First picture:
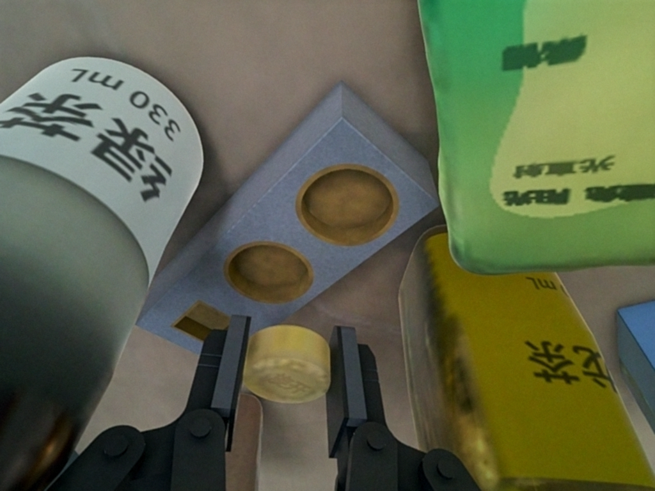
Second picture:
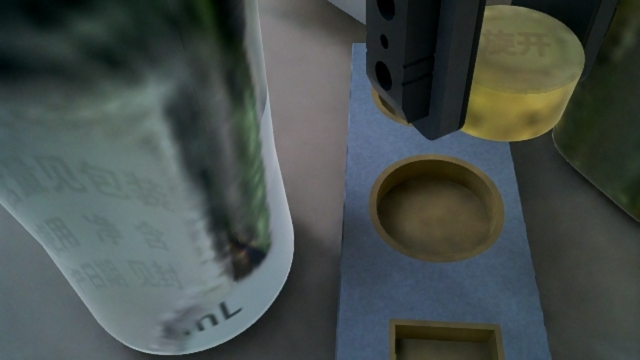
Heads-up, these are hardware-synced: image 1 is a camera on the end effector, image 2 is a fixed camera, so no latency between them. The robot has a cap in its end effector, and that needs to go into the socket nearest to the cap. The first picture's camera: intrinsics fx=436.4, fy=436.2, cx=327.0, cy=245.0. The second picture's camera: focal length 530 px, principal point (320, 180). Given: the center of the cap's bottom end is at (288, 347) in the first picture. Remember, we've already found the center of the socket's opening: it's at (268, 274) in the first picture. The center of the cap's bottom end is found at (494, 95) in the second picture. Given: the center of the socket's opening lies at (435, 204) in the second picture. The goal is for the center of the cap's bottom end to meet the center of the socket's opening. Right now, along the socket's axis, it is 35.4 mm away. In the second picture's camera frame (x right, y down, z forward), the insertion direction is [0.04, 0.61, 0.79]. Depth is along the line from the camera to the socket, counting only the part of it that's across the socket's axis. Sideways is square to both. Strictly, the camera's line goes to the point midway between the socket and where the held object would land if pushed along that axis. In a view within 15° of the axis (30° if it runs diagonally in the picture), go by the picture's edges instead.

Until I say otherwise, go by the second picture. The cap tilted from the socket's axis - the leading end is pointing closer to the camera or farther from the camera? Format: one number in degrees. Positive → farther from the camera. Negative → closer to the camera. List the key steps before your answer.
If it were straight, the cap would be seen about 49° from end-on
It's seen about 47° from end-on
Its tail end leans 49 - 47 = 2° closer to the camera, so its leading end points farther from the camera
So: 2

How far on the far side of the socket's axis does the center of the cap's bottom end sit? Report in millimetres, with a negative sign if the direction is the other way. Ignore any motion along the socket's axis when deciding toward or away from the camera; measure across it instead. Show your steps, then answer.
The second picture: leading end at (494, 95), socket at (435, 204)
The first picture: leading end at (288, 347), socket at (268, 274)
Let g be the gap along the axis, d the offset away from the second picture's camera, and s the offset to the right in the second picture
s ≈ 7.2 mm
In the second picture it looks 27.7 mm out along the axis: 0.59 g + 0.81 d - 0.03 s = 27.7
In the first picture it looks 24.8 mm out along the axis: 0.72 g - 0.48 d + 0.51 s = 24.8
Solving: g = 35.2 mm, d = 8.8 mm
So: 8.8

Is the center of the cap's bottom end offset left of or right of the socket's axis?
Right

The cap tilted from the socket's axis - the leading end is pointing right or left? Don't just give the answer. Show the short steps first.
Leading end at (494, 95)
10 mm back along its center line: (506, 62)
If it were straight, that would be at (505, 61)
The difference has a component of 1.9 px right
At about 4.82 px/mm, that's 1.9 / 4.82 = 0.4 mm
Its tail end leans asin(0.4 / 10) = 2° that way, so its leading end points left
So: Left

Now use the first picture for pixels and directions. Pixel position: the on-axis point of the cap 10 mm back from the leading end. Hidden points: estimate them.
(285, 373)

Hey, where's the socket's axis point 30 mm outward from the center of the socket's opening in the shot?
(258, 332)

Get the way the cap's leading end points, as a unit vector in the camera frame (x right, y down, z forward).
[0.02, -0.69, 0.72]

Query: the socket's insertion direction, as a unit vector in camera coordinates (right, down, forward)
[0.02, -0.66, 0.75]

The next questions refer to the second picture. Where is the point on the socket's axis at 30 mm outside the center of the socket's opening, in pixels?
(452, 130)

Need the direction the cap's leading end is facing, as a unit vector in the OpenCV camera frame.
[0.01, 0.59, 0.81]

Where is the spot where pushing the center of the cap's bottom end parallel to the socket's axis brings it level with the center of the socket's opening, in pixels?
(467, 187)

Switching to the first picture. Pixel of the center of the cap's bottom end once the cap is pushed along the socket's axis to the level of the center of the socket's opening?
(295, 277)

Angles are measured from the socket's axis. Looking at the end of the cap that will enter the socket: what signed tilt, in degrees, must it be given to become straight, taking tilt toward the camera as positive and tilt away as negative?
-2°
